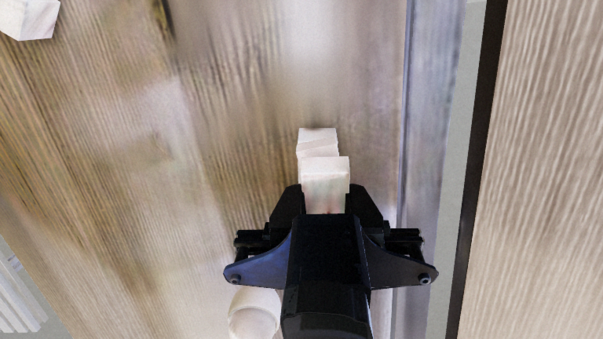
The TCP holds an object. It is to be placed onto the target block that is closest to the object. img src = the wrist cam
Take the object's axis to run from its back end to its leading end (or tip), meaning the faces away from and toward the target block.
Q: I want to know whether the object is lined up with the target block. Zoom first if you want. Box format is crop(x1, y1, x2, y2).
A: crop(230, 90, 400, 260)
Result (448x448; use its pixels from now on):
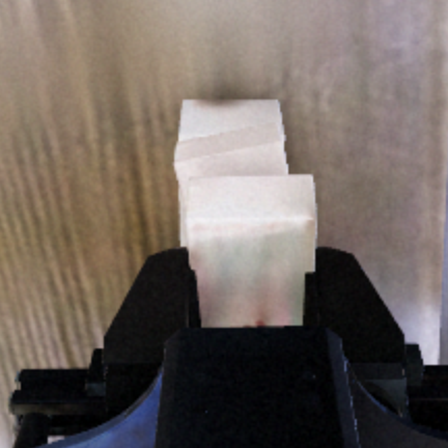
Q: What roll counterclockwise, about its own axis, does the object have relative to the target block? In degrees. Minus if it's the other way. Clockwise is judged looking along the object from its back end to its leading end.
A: -10
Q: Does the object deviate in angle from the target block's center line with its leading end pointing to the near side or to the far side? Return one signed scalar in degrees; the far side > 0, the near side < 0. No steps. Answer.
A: -16
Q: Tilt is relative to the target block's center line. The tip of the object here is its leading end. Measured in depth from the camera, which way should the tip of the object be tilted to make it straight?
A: Away from the camera
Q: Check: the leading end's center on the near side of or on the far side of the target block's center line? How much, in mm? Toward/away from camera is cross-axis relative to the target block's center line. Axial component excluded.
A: near side, 4.4 mm
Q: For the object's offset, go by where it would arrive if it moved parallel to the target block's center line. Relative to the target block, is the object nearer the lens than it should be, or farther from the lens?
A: Nearer
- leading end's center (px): [252, 262]
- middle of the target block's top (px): [248, 249]
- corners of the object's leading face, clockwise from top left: [188, 175], [312, 172], [306, 335], [203, 335]
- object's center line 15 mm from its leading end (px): [253, 307]
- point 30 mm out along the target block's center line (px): [252, 311]
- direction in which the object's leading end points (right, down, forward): [0.05, -0.68, 0.73]
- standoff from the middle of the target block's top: 14.5 mm
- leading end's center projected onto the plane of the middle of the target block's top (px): [250, 235]
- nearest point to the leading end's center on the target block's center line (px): [250, 277]
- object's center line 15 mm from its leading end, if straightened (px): [254, 295]
